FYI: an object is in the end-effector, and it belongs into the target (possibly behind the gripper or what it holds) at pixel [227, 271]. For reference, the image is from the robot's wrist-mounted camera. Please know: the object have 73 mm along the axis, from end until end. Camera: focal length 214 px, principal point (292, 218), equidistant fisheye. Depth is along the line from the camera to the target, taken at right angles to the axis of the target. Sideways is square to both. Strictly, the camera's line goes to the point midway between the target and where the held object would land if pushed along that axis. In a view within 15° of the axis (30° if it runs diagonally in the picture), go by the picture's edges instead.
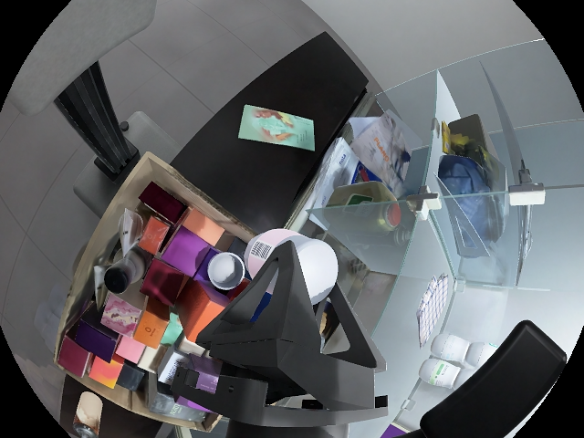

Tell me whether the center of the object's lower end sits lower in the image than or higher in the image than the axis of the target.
higher

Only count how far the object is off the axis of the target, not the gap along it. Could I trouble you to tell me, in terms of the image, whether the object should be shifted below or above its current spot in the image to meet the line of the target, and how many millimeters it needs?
Below, 36 mm

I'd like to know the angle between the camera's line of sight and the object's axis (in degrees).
27°

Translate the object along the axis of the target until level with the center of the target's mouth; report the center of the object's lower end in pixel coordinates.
(233, 246)

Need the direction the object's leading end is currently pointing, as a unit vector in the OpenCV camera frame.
[-0.52, -0.02, 0.85]

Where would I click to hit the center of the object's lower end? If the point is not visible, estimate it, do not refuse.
(266, 256)

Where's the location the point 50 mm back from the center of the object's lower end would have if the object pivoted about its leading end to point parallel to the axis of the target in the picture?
(296, 264)

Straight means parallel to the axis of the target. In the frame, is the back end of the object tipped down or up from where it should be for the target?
down

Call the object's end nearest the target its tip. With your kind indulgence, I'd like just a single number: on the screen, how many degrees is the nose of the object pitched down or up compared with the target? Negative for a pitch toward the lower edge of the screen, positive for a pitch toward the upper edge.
+3°
